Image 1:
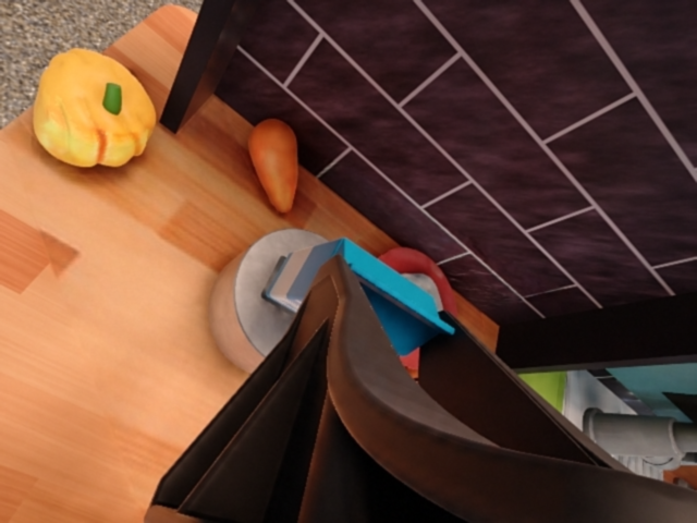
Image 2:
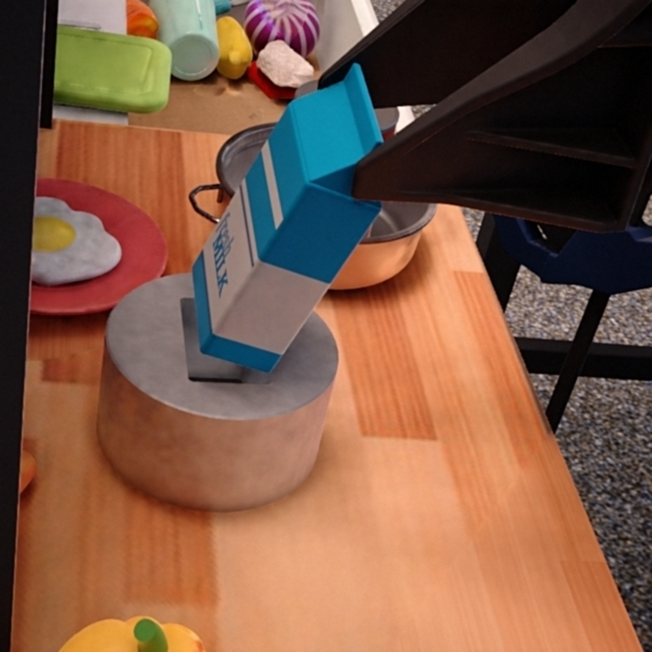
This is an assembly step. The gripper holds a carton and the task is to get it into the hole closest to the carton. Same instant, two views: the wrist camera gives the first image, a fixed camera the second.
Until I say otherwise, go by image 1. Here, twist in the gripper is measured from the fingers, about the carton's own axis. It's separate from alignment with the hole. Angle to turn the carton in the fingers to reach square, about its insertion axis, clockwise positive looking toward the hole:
-5°
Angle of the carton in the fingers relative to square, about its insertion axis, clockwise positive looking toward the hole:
+5°
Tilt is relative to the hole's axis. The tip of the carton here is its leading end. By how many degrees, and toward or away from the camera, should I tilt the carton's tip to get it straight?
17 degrees, toward the camera.
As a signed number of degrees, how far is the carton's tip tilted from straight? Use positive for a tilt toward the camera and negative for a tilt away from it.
-17°
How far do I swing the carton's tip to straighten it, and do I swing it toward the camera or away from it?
17°, toward the camera
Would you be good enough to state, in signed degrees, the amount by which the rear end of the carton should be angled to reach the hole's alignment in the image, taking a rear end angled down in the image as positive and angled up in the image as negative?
-8°
